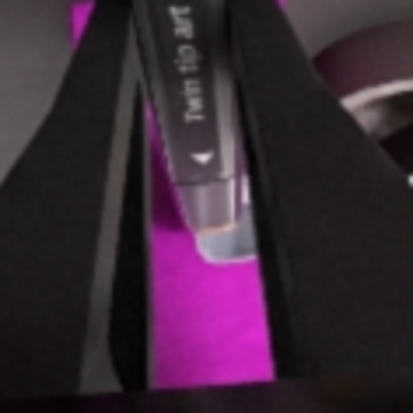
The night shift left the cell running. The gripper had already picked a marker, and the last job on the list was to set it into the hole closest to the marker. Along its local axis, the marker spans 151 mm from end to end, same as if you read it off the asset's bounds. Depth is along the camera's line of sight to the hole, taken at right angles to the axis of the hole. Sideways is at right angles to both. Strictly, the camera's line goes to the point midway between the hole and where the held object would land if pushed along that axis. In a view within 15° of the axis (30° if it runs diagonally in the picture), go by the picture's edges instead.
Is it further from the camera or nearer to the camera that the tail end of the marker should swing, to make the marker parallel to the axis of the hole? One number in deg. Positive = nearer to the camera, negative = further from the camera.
+4
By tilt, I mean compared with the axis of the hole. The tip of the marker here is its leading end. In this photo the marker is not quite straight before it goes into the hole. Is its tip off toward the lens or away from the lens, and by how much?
Toward the lens, 4°
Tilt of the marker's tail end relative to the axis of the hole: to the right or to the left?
right
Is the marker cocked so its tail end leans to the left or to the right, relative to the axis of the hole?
right
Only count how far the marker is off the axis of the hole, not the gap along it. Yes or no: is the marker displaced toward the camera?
No
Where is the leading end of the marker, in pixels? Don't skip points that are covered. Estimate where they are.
(211, 209)
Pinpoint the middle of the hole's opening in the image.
(236, 218)
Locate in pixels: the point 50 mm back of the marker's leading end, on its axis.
(194, 90)
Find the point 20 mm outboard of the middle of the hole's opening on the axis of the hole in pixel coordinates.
(225, 189)
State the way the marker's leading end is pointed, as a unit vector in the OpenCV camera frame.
[0.07, 0.34, 0.94]
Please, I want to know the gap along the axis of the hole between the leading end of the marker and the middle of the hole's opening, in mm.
2.5 mm
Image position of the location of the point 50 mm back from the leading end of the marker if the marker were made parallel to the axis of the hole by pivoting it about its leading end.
(171, 120)
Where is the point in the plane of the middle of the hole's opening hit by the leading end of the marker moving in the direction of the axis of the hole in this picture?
(212, 213)
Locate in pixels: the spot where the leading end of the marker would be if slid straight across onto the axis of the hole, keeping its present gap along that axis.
(235, 215)
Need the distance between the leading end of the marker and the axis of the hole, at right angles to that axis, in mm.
5.0 mm
